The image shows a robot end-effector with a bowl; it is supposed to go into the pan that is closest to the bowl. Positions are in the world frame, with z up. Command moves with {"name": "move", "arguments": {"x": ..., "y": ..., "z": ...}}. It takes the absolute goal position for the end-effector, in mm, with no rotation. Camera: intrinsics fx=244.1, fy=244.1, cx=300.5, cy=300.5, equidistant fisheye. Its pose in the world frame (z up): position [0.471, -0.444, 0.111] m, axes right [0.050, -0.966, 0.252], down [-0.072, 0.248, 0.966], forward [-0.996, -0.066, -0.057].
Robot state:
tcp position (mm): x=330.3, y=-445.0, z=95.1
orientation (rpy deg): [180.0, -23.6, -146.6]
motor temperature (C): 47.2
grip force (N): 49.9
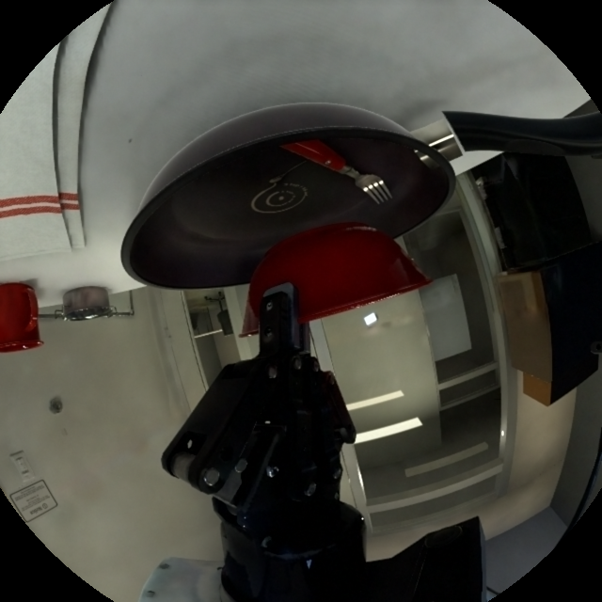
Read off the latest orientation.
[180.0, -23.6, -146.6]
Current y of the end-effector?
-445.0 mm
